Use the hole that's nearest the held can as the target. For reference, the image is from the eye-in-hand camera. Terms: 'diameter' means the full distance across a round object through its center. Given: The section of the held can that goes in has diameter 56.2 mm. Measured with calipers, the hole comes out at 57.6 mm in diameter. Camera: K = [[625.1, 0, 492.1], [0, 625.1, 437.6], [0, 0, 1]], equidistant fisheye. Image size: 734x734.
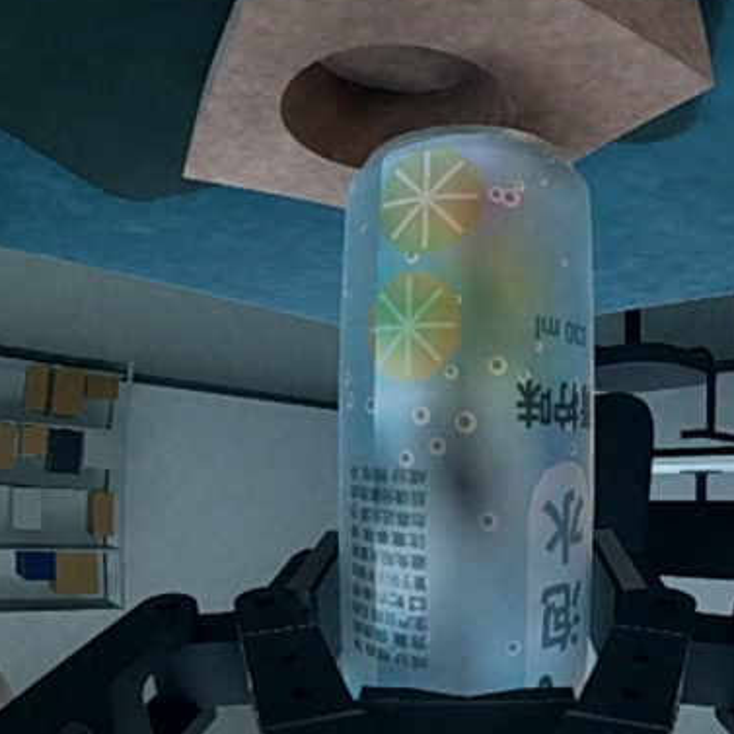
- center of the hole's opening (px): [396, 118]
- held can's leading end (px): [468, 170]
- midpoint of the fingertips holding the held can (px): [468, 571]
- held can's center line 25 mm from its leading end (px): [466, 272]
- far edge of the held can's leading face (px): [460, 206]
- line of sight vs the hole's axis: 56 degrees
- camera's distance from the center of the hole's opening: 15.8 cm
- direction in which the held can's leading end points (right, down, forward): [0.01, -1.00, -0.01]
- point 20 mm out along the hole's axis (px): [389, 189]
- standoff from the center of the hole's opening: 14 mm
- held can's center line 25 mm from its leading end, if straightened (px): [465, 269]
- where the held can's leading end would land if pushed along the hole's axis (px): [470, 120]
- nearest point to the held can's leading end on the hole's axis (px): [391, 168]
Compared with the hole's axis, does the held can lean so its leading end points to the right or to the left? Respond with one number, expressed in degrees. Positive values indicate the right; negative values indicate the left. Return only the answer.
-1
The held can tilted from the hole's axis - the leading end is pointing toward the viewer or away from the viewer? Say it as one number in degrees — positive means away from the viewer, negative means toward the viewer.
-5
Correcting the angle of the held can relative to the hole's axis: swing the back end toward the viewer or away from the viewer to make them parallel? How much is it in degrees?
5 degrees toward
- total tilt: 6 degrees
